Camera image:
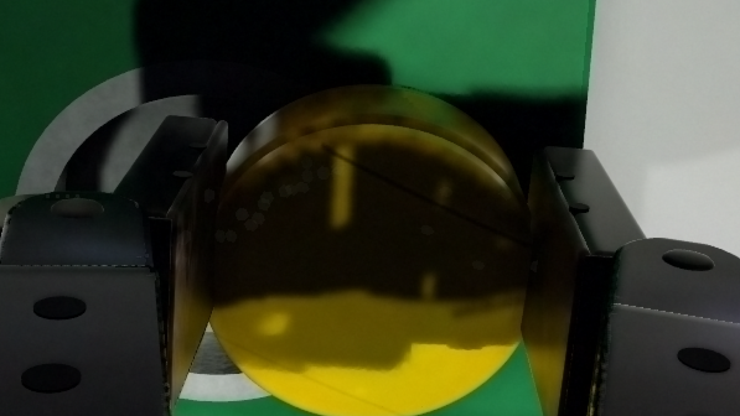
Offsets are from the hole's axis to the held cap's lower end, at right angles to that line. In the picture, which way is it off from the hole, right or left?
right

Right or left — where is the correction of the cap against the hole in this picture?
Left

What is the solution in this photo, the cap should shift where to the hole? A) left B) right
A

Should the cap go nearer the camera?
No
